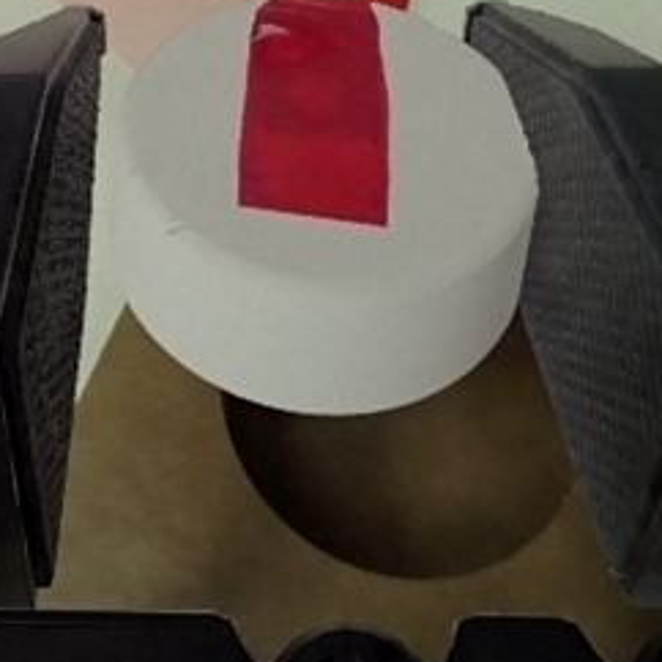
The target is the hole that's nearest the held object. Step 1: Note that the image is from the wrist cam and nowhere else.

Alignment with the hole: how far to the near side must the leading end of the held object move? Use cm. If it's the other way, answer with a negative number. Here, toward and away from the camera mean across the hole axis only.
0.30

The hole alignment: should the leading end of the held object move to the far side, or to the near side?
Near side

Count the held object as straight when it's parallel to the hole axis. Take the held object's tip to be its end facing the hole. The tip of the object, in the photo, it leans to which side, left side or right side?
left

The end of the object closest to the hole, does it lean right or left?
It leans left.

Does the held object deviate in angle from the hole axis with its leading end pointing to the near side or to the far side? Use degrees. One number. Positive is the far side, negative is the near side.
-11.7
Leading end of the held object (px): (313, 222)
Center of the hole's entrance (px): (400, 371)
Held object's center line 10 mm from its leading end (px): (322, 151)
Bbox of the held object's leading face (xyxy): [109, 84, 520, 414]
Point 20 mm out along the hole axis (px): (410, 292)
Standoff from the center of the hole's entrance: 2.69 cm
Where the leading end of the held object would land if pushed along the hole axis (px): (316, 335)
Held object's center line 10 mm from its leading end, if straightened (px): (312, 168)
